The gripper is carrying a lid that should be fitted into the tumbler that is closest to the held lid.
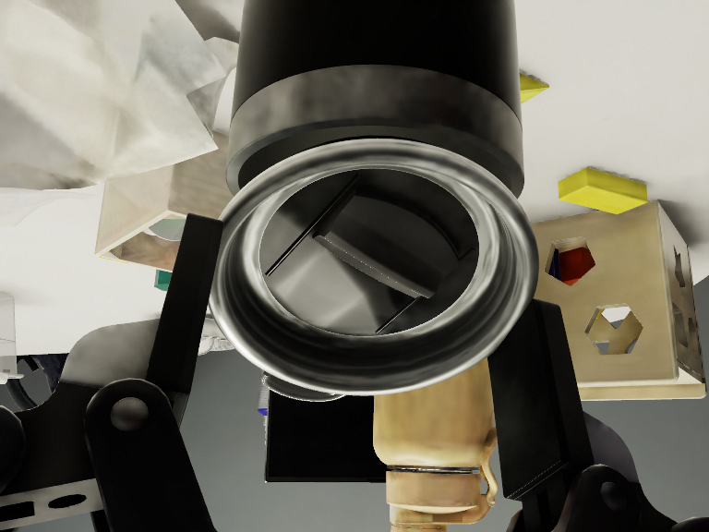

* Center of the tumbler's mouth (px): (373, 192)
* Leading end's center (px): (369, 257)
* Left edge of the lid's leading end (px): (226, 260)
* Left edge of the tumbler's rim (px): (239, 189)
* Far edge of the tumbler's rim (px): (372, 237)
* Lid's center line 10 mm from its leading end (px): (371, 287)
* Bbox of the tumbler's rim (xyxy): [238, 126, 511, 236]
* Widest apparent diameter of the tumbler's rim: 273 px
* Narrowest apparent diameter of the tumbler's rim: 111 px
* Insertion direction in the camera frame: [0.03, -0.96, 0.29]
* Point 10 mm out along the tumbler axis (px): (372, 231)
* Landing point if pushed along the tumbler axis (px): (371, 183)

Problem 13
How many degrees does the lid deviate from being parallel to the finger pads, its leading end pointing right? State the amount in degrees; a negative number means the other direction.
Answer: 0

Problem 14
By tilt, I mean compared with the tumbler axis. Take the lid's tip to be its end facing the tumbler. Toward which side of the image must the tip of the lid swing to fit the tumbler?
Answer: Right

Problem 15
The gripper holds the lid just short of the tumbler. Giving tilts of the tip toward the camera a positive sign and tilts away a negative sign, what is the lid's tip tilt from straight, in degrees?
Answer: -32°

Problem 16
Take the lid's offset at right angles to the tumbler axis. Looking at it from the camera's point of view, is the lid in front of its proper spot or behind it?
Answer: front

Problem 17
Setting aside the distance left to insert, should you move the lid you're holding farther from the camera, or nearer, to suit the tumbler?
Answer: Farther
